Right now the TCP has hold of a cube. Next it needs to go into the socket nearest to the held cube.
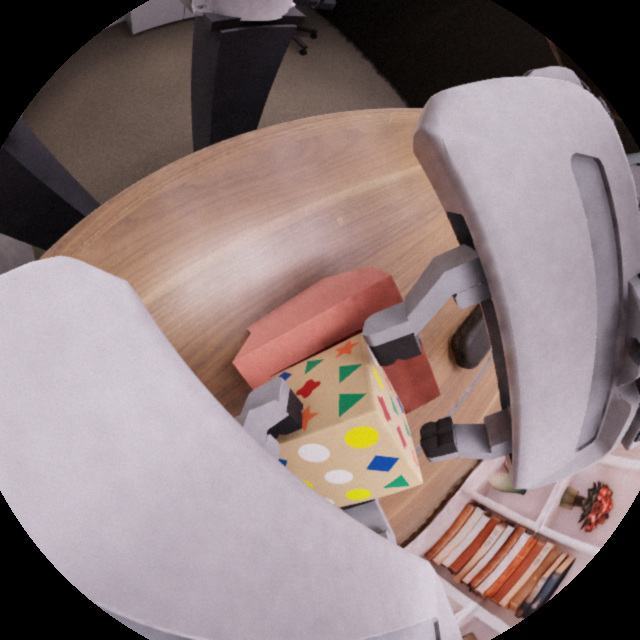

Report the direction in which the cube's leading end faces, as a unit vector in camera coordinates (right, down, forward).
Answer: [0.07, -0.38, 0.92]

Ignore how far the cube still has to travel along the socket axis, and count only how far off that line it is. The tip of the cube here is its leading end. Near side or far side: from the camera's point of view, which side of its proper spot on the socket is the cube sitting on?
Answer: Near side

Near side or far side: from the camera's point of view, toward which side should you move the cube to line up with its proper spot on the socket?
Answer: Far side

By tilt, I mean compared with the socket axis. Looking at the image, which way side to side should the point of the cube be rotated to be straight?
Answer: Left

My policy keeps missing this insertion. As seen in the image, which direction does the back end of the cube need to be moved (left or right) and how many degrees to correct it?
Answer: Right, 6 degrees

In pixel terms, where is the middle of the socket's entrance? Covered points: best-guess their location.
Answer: (338, 391)

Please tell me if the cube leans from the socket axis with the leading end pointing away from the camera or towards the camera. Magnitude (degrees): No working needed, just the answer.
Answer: towards, 4 degrees

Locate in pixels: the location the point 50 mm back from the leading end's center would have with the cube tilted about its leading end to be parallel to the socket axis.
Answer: (350, 458)

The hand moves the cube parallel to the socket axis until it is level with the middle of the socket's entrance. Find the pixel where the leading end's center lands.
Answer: (339, 387)

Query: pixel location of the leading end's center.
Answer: (339, 392)

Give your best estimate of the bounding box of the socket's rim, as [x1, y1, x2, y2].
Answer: [270, 328, 399, 439]

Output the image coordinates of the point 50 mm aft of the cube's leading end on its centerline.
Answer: (339, 464)

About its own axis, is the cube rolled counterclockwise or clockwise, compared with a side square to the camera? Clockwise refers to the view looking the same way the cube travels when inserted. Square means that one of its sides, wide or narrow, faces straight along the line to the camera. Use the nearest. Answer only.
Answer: counterclockwise

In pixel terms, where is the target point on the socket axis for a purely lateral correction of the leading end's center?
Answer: (339, 395)

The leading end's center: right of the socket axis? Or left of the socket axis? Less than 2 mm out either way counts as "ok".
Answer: ok

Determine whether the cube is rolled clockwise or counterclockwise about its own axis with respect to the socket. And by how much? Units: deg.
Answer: counterclockwise, 1 degree
